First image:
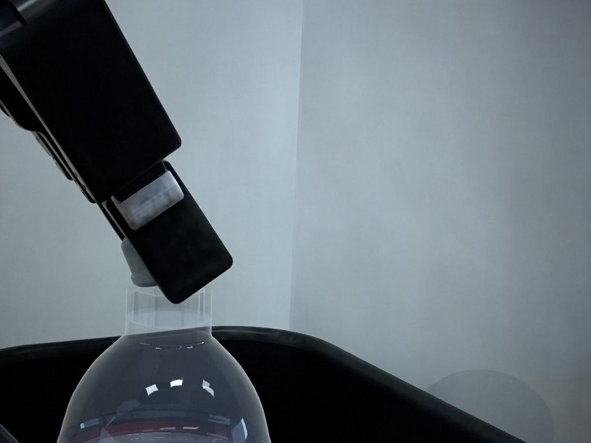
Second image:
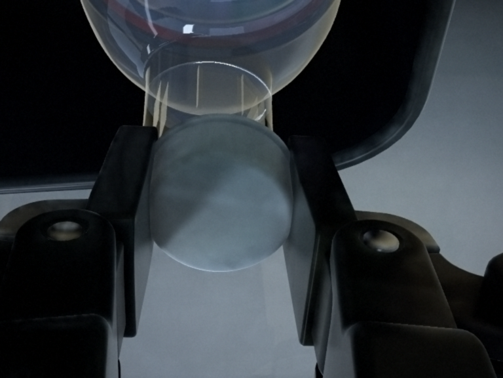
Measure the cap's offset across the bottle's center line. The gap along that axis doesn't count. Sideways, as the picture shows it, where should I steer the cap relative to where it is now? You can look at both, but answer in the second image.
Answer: Further left

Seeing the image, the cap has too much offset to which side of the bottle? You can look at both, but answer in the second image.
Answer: The right

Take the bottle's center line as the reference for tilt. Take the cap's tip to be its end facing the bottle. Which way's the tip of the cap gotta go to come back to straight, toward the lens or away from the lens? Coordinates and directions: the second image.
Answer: Toward

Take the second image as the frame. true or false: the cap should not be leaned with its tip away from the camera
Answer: true

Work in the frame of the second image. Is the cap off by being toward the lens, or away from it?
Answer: Away from the lens, 3.1 mm.

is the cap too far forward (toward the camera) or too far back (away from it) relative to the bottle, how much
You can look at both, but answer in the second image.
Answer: too far back, 3.1 mm

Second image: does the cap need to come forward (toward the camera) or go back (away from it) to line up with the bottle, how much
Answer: forward, 3.1 mm
